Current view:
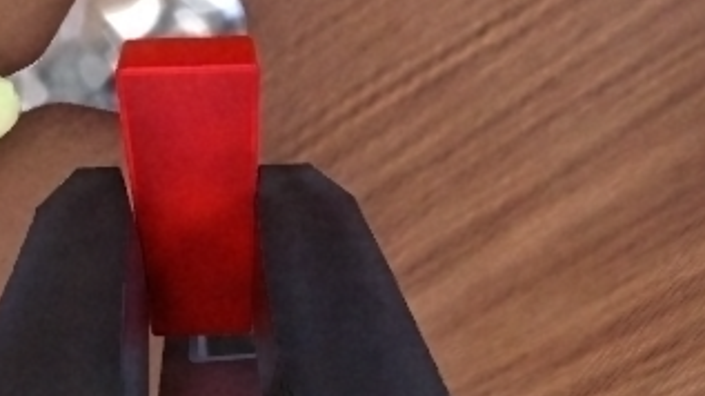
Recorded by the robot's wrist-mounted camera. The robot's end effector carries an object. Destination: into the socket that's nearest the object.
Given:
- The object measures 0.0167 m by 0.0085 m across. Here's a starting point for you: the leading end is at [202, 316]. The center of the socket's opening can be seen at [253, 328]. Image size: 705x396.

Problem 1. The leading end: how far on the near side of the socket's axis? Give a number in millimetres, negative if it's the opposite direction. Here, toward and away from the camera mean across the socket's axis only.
-0.7

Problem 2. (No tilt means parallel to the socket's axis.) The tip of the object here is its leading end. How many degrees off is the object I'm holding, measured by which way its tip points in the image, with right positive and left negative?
-4.6°

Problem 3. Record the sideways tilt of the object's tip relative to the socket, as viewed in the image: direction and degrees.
Left, 4.6°

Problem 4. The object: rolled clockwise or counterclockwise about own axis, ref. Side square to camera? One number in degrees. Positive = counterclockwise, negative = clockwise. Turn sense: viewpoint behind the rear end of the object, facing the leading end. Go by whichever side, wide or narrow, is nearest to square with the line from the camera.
-2.3

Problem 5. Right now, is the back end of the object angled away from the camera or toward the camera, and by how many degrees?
Toward the camera, 7.2 degrees

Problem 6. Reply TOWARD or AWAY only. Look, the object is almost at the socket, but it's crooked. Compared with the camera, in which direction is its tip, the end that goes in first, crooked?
AWAY
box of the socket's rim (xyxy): [197, 301, 314, 357]
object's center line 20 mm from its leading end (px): [197, 230]
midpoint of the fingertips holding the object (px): [196, 208]
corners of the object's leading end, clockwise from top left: [154, 298], [249, 295], [253, 336], [150, 338]
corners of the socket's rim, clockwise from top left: [199, 310], [305, 301], [314, 348], [197, 357]
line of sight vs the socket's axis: 43.5 degrees
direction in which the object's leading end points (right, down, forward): [0.02, 0.80, 0.60]
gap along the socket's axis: 3.7 mm
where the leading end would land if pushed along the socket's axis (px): [204, 332]
